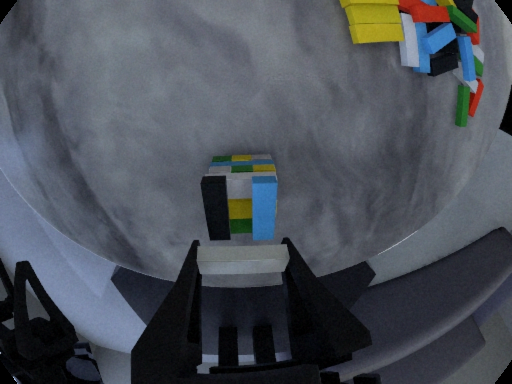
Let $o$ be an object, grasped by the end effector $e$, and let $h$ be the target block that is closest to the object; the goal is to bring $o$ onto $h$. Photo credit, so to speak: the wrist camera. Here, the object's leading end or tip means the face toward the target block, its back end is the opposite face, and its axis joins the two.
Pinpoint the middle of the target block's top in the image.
(240,210)
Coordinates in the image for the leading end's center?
(242,252)
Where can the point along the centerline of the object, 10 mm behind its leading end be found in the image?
(243,267)
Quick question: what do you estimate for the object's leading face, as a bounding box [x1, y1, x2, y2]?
[197, 243, 286, 260]
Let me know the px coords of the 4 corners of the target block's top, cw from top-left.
(228,201), (252,201), (252,218), (229,219)
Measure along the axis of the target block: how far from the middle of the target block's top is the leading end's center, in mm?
42 mm
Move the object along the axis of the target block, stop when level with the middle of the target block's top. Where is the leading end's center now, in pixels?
(240,210)
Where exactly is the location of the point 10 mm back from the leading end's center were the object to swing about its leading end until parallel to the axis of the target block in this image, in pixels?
(242,266)
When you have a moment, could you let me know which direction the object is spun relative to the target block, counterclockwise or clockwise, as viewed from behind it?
Clockwise
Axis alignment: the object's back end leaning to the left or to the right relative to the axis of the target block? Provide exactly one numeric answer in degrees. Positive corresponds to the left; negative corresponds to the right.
-2
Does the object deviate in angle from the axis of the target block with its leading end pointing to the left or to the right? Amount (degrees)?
2° left
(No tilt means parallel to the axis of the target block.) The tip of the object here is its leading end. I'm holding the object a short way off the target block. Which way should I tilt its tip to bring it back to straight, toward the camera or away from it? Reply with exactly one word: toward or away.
away
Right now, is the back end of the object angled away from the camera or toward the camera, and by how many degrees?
Away from the camera, 10 degrees
